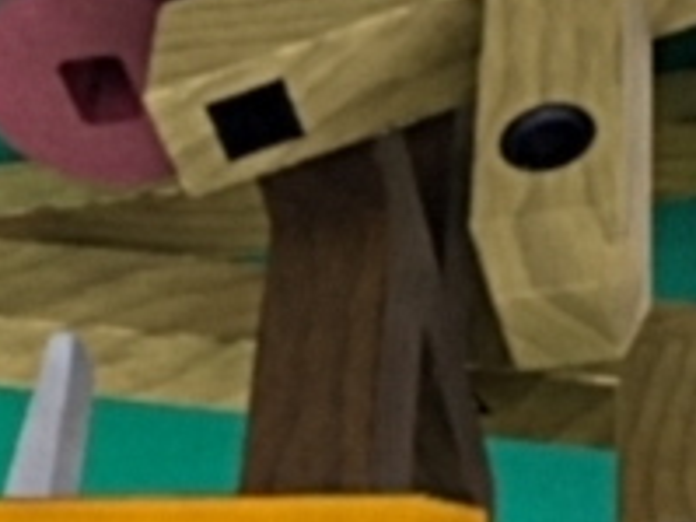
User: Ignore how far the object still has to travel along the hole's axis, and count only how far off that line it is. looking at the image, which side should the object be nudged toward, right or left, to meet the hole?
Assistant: left
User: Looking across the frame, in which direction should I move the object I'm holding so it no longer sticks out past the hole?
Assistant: To the left.
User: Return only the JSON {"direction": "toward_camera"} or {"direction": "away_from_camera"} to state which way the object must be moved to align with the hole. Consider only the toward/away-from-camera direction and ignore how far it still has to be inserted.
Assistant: {"direction": "toward_camera"}
